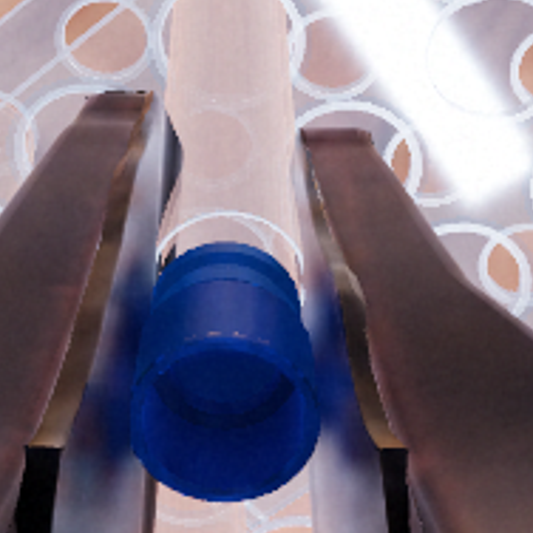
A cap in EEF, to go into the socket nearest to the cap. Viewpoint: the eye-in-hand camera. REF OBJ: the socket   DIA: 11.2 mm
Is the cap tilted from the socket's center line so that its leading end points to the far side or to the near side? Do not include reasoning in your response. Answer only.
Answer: Far side

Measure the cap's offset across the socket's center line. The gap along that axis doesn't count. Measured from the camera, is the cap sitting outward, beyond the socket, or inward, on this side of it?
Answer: Inward

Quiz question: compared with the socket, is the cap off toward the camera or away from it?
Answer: Toward it

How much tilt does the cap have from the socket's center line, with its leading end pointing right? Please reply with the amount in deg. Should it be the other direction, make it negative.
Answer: 0

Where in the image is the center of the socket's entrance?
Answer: (227, 280)

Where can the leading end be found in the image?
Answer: (225, 297)

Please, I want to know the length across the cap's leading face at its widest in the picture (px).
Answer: 147

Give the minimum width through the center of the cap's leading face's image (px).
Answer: 128

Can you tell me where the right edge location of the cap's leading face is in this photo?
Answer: (299, 299)

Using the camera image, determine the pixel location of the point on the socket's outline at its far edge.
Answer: (226, 343)

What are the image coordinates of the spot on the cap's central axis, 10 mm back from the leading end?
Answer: (224, 369)

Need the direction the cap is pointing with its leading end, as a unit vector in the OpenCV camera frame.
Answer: [0.03, -0.39, 0.92]

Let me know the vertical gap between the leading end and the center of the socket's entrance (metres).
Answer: 0.0033

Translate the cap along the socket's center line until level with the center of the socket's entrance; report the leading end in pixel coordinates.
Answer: (226, 273)
